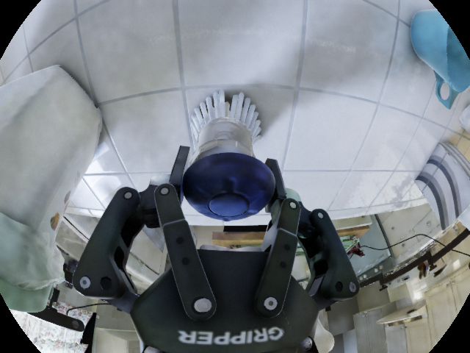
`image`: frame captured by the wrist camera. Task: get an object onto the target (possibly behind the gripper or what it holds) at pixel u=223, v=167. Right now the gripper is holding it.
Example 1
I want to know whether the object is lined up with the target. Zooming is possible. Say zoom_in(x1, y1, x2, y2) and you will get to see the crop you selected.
zoom_in(180, 90, 330, 240)
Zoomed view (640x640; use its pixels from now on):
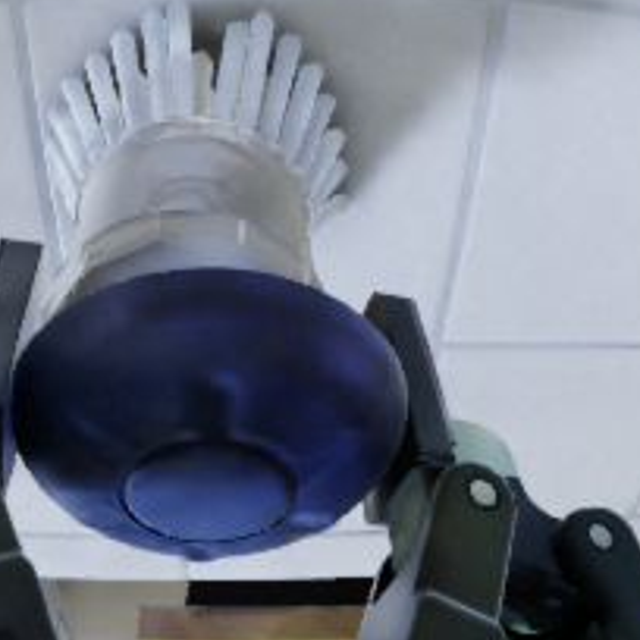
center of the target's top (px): [187, 329]

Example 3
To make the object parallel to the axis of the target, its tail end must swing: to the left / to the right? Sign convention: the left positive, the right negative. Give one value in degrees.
1
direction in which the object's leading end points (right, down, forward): [-0.03, -0.71, 0.70]

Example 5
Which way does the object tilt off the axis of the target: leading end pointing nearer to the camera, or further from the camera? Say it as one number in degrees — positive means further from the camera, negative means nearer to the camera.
-1
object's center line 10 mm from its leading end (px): [208, 474]

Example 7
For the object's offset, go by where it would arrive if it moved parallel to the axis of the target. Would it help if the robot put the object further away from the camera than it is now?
Yes

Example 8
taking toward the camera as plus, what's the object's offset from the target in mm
+7.6 mm

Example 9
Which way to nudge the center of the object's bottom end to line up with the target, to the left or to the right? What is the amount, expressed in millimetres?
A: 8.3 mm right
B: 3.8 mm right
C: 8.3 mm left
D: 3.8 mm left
D

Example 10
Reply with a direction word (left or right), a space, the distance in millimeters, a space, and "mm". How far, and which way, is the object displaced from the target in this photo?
right 3.8 mm
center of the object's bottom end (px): [208, 420]

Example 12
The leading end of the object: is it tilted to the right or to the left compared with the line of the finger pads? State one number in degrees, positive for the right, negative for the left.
0
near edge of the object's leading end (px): [217, 261]
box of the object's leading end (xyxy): [10, 261, 405, 528]
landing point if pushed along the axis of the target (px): [210, 298]
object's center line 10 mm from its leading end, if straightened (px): [206, 473]
